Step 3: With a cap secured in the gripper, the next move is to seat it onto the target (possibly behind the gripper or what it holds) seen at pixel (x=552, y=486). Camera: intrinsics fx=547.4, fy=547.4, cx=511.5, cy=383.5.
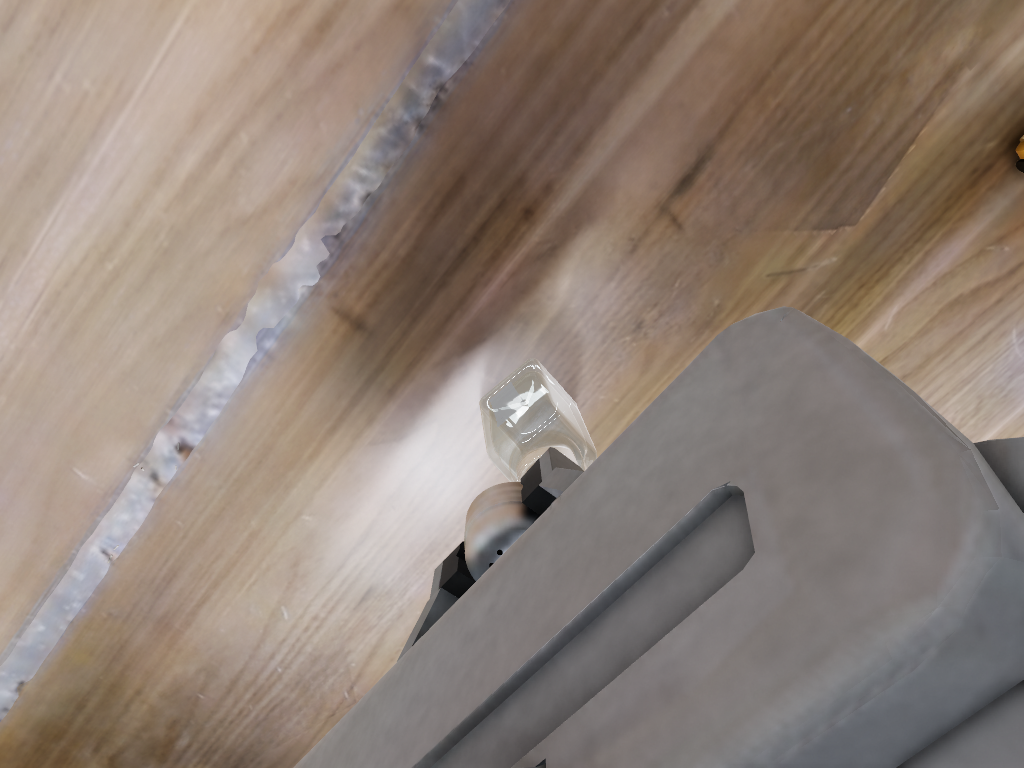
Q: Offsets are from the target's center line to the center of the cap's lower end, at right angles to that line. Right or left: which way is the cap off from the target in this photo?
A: It's off to the left.
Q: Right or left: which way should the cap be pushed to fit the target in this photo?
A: It should be pushed to the right.
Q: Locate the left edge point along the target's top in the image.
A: (513, 494)
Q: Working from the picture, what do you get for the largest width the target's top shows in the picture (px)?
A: 79
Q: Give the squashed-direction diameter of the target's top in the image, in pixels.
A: 69
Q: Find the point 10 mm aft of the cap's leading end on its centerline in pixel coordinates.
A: (514, 541)
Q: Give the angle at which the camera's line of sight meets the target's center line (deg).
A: 30
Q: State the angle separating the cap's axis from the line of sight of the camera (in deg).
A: 36
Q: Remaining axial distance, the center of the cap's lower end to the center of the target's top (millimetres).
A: 23.1 mm
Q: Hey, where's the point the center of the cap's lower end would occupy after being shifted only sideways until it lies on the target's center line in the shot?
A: (561, 519)
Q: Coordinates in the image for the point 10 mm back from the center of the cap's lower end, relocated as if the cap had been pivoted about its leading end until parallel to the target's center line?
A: (515, 540)
